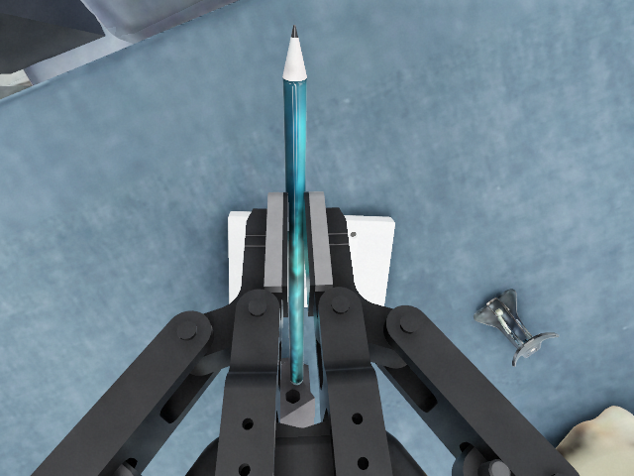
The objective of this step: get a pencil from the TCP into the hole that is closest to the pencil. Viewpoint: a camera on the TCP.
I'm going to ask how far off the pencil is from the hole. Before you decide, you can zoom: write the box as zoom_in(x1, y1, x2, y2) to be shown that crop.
zoom_in(250, 330, 350, 430)
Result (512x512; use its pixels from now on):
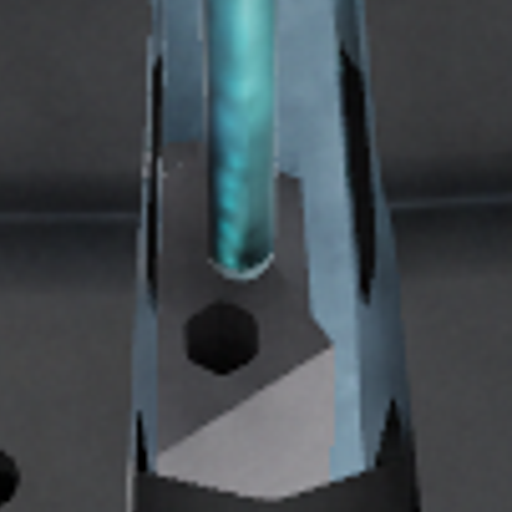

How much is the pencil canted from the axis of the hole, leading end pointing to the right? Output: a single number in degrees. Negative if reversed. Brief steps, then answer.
Leading end at (240, 255)
30 mm back along its center line: (239, 82)
If it were straight, that would be at (240, 76)
The difference has a component of 0.4 px to the left
At about 10.55 px/mm, that's 0.4 / 10.55 = 0.0 mm
Its tail end leans asin(0.0 / 30) = 0° that way
So: 0

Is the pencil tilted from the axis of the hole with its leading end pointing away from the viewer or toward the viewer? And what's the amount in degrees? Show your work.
If it were straight, the pencil would be seen about 32° from end-on
It's seen about 31° from end-on
Its tail end leans 32 - 31 = 1° toward the viewer, so its leading end points away from the viewer
So: 1 degree away

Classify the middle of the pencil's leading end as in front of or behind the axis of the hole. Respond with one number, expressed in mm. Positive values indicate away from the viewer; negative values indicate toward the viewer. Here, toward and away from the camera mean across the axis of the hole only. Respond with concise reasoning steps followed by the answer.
Leading end at (240, 255), hole at (221, 337)
Gap along the axis ≈ 3.1 mm
Pushed straight in, it lands at (241, 272)
Its miss has a component of 65.0 px away from the viewer
Scale that way ≈ 8.78 px/mm
Offset = 65.0 / 8.78 = 7.4 mm
So: 7.4

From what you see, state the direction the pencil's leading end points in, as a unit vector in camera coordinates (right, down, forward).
[-0.03, 0.76, 0.65]

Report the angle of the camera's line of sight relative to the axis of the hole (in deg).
31

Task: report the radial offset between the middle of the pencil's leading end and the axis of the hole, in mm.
7.7
